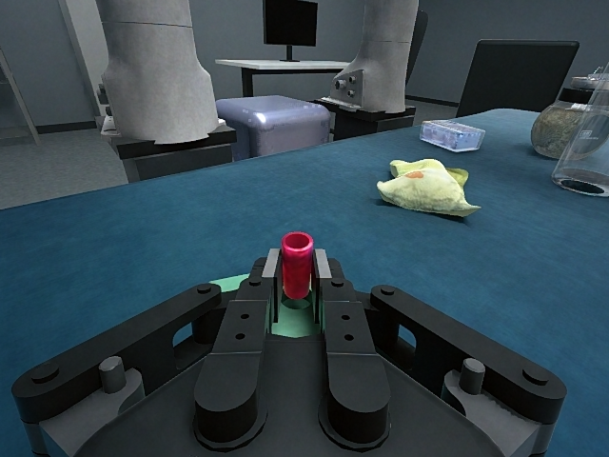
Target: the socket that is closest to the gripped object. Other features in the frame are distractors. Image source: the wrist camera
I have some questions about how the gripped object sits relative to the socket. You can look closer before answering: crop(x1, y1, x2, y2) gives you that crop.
crop(250, 200, 370, 320)
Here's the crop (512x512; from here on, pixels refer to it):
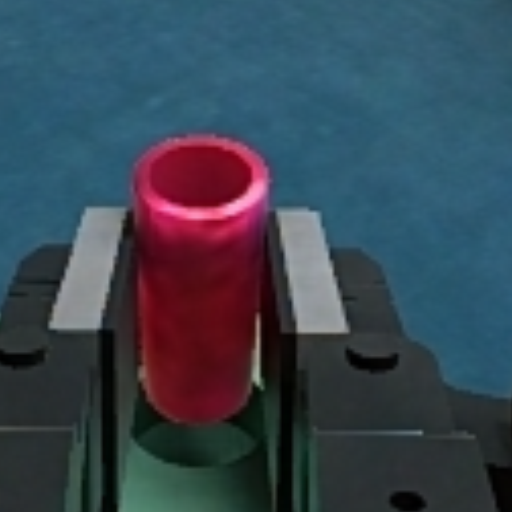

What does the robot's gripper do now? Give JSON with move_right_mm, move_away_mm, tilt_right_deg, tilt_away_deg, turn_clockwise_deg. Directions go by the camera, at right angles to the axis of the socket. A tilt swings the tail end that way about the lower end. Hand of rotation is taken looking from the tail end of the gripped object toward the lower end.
{"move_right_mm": 0.0, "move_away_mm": -2.8, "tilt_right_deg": 1, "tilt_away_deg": 4, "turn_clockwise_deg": 0}

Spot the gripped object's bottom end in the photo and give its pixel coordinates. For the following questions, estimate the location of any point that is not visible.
(198, 385)

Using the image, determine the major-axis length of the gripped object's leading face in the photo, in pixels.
109 px

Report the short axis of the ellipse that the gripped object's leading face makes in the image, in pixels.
81 px

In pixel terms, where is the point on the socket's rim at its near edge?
(195, 467)

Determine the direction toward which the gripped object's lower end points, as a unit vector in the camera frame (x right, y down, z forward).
[-0.02, 0.82, 0.58]

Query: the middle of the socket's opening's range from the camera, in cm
17.1 cm

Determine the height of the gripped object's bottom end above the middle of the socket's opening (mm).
2 mm

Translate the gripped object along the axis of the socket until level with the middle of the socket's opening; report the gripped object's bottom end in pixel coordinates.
(198, 396)

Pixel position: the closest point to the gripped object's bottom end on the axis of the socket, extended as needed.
(197, 400)
